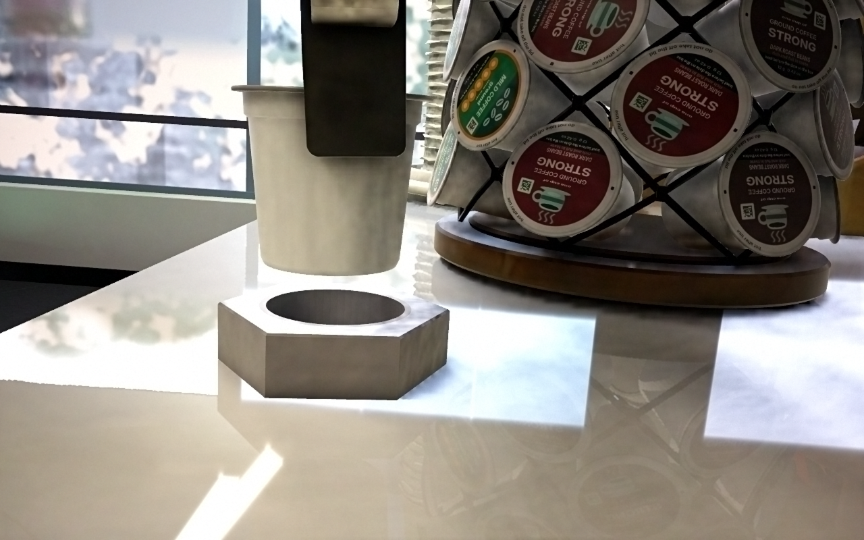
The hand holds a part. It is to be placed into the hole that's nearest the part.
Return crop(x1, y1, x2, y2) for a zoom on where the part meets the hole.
crop(180, 130, 470, 420)
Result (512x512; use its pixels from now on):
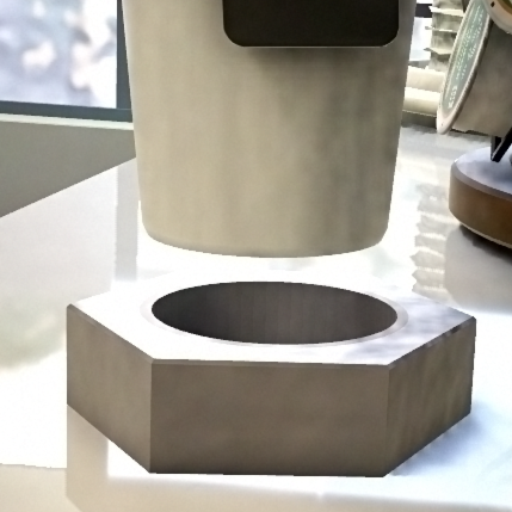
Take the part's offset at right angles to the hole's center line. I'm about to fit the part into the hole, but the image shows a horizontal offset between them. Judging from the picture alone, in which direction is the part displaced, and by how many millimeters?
Left, 1.9 mm.
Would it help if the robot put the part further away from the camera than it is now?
Yes
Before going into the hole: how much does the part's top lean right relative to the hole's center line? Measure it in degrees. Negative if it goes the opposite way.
-1
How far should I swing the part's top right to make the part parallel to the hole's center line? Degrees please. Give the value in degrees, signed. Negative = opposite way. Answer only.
1
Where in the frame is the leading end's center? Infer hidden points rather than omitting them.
[266, 234]
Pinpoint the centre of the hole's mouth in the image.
[275, 309]
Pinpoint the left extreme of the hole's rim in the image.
[151, 306]
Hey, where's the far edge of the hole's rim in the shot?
[276, 281]
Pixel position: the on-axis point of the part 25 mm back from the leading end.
[269, 68]
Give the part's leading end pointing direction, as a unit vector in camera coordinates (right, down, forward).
[-0.05, 0.98, 0.21]
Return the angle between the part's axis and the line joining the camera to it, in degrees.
78°
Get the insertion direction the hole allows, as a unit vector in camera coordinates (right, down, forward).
[-0.06, 0.98, 0.20]
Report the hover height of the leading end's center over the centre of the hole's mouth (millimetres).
14.7 mm
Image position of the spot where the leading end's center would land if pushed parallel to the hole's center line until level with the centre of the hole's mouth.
[263, 328]
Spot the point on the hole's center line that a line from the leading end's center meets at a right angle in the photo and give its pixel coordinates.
[279, 220]
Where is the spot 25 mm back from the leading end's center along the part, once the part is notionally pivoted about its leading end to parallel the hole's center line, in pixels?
[271, 68]
